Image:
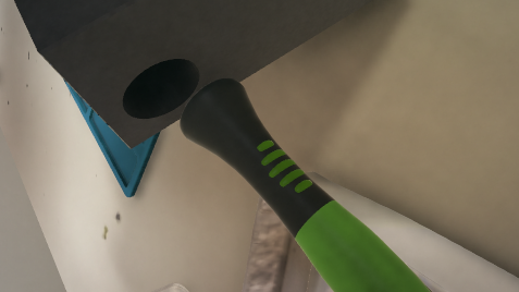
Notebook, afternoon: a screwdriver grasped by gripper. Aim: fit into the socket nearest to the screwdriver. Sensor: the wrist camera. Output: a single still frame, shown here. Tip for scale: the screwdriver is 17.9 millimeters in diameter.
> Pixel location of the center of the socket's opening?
(162, 90)
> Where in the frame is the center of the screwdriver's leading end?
(206, 103)
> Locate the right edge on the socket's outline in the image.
(198, 67)
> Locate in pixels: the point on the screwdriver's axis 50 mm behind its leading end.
(362, 270)
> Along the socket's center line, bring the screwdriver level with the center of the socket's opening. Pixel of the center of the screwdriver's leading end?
(186, 72)
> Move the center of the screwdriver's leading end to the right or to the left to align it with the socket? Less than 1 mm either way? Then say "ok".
left
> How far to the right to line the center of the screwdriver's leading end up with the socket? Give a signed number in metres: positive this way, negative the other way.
-0.007
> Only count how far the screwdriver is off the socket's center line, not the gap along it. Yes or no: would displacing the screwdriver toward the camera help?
No
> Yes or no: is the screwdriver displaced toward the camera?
Yes
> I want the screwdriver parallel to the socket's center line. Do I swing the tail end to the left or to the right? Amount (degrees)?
left, 8°
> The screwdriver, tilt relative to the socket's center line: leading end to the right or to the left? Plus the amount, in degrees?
left, 8°
